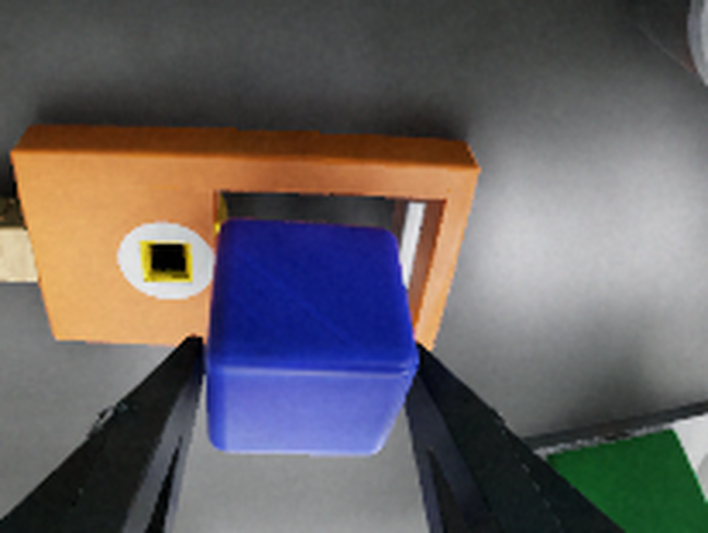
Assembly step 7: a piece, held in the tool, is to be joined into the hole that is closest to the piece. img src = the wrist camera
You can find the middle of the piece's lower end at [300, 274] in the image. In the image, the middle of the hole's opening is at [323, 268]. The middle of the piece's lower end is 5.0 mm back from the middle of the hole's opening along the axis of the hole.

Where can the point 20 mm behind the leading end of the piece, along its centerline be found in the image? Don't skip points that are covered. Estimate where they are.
[302, 339]
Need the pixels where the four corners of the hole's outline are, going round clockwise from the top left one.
[213, 190], [445, 199], [414, 331], [216, 327]
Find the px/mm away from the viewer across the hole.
3.0
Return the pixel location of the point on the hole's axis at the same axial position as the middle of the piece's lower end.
[324, 281]
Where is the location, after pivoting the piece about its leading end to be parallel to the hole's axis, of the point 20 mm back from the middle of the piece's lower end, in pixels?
[303, 332]
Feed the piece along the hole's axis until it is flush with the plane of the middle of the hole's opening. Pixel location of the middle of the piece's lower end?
[300, 261]
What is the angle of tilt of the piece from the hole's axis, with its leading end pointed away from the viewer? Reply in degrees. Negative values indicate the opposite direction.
-7
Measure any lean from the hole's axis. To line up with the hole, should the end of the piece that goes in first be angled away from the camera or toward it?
away
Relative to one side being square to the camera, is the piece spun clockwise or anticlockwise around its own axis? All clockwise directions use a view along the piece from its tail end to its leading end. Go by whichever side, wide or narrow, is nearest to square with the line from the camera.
clockwise
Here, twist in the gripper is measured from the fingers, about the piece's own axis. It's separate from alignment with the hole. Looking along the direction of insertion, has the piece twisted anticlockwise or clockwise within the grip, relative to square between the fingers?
clockwise
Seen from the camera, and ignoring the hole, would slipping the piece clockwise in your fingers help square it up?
No
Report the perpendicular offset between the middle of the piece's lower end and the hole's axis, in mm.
6
